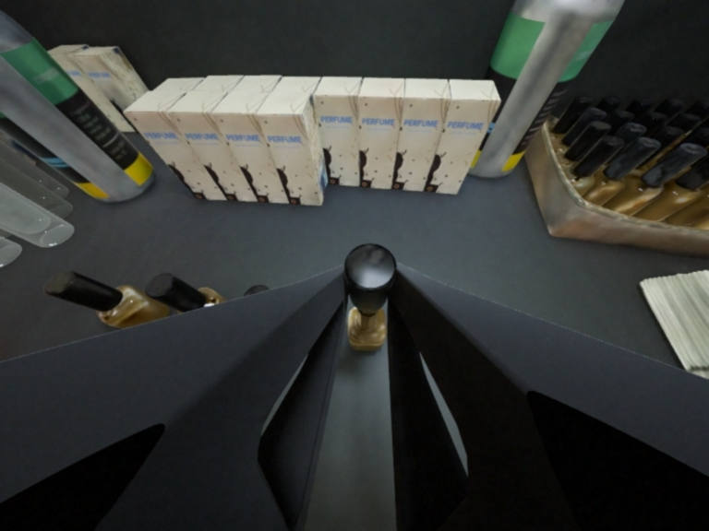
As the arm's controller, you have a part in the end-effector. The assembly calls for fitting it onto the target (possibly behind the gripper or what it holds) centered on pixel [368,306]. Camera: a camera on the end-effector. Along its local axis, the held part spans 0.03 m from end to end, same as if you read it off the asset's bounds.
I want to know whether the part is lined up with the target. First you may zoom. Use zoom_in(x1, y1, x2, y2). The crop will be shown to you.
zoom_in(300, 220, 450, 370)
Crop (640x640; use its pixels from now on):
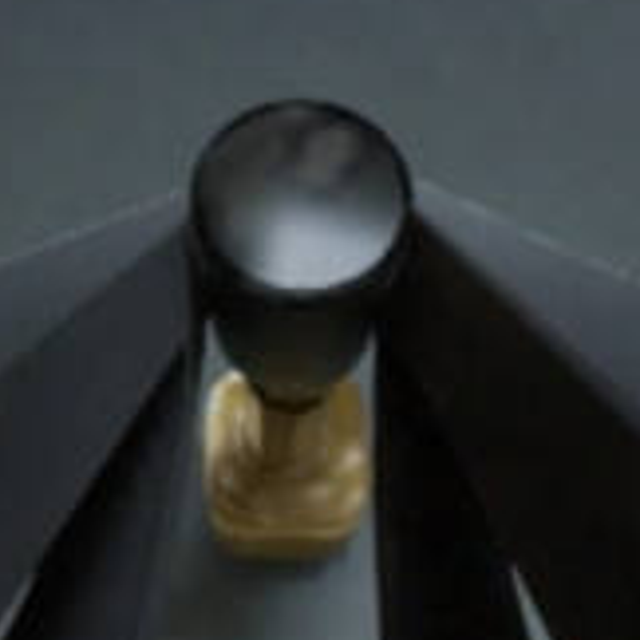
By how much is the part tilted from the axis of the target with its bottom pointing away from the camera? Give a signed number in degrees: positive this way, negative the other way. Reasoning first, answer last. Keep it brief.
Bottom at (292, 315)
20 mm back along its center line: (297, 243)
If it were straight, that would be at (299, 214)
The difference has a component of 27.5 px nearer to the camera
At about 11.15 px/mm, that's 27.5 / 11.15 = 2.5 mm
Its upper end leans asin(2.5 / 20) = 7° that way, so its bottom points further from the camera
Answer: 7
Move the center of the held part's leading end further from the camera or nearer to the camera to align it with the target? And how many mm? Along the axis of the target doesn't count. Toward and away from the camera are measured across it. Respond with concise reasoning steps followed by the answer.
Bottom at (292, 315), target at (291, 369)
Gap along the axis ≈ 23.9 mm
Pushed straight on, it lands at (287, 395)
Its miss has a component of 26.1 px nearer to the camera
Scale that way ≈ 7.92 px/mm
Offset = 26.1 / 7.92 = 3.3 mm
Answer: Further, 3.3 mm
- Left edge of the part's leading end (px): (212, 309)
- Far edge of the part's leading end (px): (298, 240)
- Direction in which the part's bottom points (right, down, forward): [0.04, 0.41, 0.91]
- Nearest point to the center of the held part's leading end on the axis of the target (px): (297, 285)
